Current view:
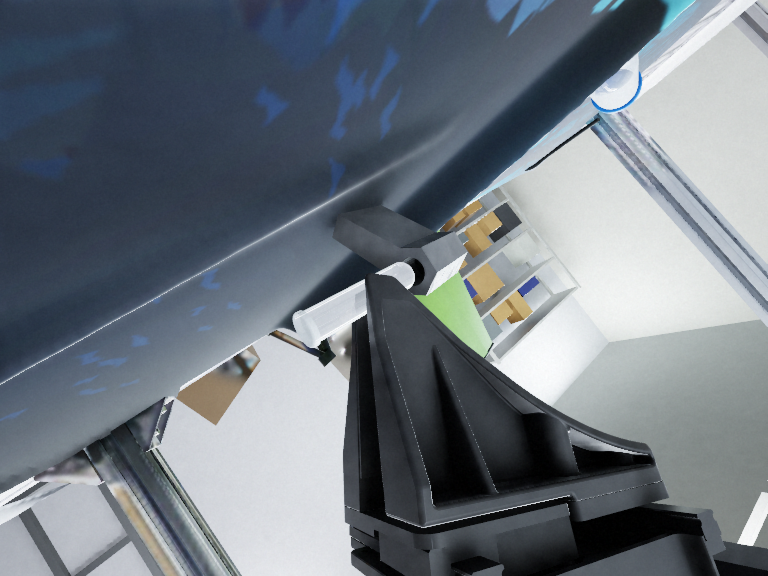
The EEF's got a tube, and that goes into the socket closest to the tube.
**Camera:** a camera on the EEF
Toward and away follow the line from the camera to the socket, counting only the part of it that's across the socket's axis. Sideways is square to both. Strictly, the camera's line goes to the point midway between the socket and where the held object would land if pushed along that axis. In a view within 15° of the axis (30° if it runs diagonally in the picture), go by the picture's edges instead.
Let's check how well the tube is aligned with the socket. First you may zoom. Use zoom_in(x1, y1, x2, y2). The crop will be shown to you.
zoom_in(330, 210, 450, 330)
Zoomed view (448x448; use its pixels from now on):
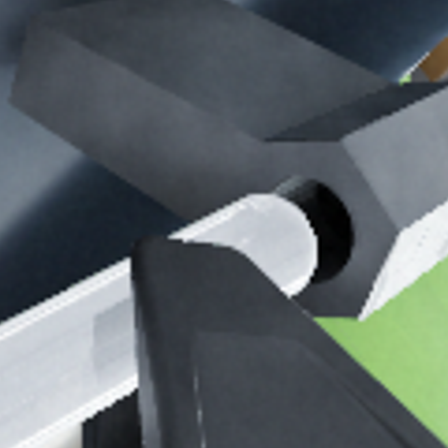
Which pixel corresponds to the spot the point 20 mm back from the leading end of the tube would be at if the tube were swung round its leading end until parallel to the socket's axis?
(208, 280)
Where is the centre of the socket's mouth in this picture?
(302, 231)
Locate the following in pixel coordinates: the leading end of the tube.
(296, 230)
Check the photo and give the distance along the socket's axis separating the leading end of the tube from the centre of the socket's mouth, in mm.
1.3
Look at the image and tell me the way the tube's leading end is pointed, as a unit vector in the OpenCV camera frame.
[0.72, -0.41, 0.56]
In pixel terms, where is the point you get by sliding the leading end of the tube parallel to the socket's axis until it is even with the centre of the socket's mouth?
(301, 227)
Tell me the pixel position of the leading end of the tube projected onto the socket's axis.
(297, 234)
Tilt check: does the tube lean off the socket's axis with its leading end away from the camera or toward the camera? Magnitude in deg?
19° toward
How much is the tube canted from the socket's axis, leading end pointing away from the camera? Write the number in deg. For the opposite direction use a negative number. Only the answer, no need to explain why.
-19
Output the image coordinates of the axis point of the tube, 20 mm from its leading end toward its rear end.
(169, 301)
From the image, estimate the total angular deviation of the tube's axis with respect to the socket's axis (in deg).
19
